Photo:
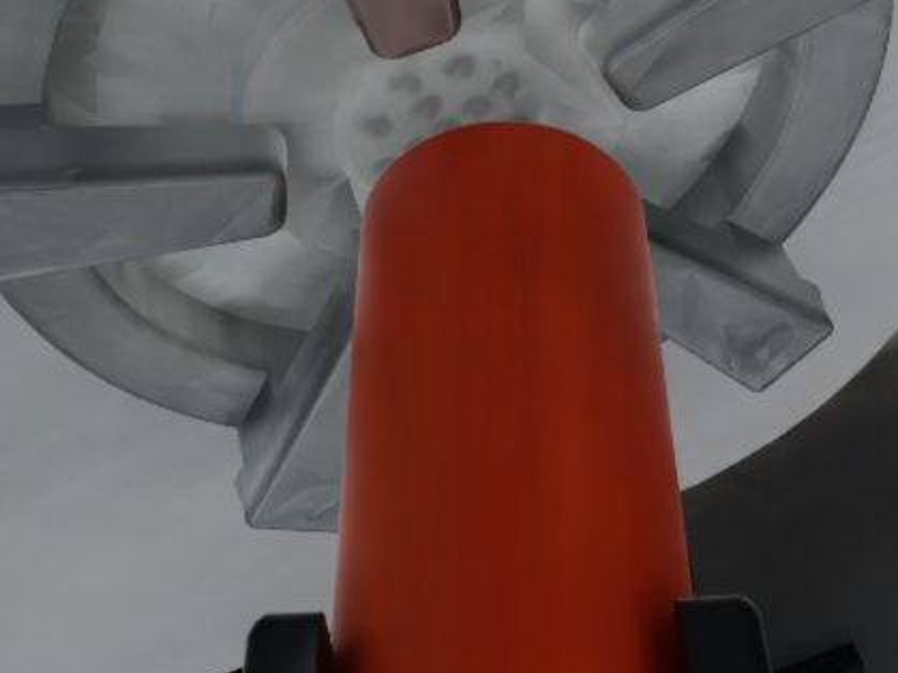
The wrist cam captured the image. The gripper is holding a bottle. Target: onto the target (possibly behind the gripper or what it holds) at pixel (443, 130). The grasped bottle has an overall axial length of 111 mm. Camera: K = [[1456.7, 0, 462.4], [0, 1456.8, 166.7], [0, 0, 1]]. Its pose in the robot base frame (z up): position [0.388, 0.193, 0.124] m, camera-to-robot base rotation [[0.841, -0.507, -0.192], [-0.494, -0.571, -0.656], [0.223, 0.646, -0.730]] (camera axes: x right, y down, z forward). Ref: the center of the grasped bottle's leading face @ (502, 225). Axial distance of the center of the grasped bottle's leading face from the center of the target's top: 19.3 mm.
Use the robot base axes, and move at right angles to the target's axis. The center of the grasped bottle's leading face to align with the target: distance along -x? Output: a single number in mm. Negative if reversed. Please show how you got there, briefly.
Move right ≈ -3.2 mm, along [0.96, -0.27, 0.00]
Move to the far side ≈ -1.6 mm, along [-0.27, -0.96, 0.00]
x: -3.2 × 0.96 + -1.6 × -0.27 = -2.6 mm
=> 2.6
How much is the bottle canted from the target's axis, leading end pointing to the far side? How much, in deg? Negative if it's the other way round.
5
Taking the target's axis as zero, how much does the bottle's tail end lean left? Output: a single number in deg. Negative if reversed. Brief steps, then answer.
Leading end at (502, 225)
50 mm back along its center line: (511, 559)
If it were straight, that would be at (621, 556)
The difference has a component of 104.0 px left
At about 9.85 px/mm, that's 104.0 / 9.85 = 10.6 mm
Its tail end leans asin(10.6 / 50) = 12° that way, so its leading end points right
=> 12
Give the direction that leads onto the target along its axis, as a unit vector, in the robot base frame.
[0.00, 0.00, -1.00]
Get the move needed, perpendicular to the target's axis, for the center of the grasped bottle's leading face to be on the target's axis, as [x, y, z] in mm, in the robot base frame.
[-2.6, 2.4, 0.0]
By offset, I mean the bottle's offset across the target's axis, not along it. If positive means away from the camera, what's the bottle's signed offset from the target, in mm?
+1.6 mm
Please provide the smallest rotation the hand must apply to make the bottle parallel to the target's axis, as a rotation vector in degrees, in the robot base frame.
[8, 10, 0]
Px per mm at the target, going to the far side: 5.5
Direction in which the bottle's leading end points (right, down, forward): [0.00, -0.64, 0.77]
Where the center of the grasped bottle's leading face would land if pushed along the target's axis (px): (468, 130)
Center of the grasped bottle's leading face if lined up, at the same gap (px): (476, 226)
